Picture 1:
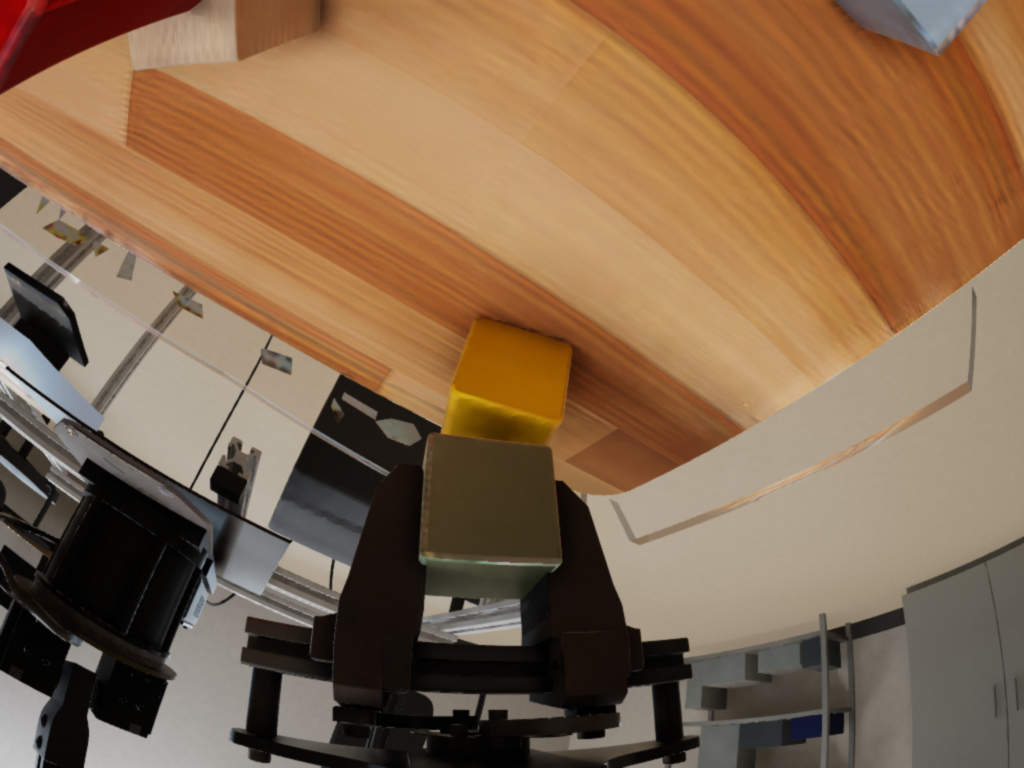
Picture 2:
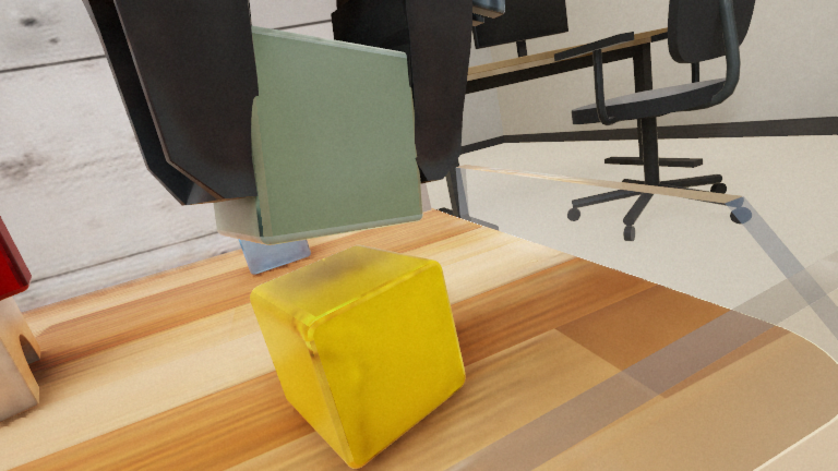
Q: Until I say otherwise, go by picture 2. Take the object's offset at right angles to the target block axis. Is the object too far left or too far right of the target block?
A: left
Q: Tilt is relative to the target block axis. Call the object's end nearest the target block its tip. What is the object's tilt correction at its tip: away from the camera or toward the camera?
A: The tip needs 6.8° away from the camera.
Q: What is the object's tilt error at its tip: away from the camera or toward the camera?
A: The tip is off by 6.8° toward the camera.
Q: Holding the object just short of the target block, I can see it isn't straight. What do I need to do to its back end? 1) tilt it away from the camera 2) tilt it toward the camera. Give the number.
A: 2
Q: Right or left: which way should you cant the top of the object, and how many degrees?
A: Left, 10.5 degrees
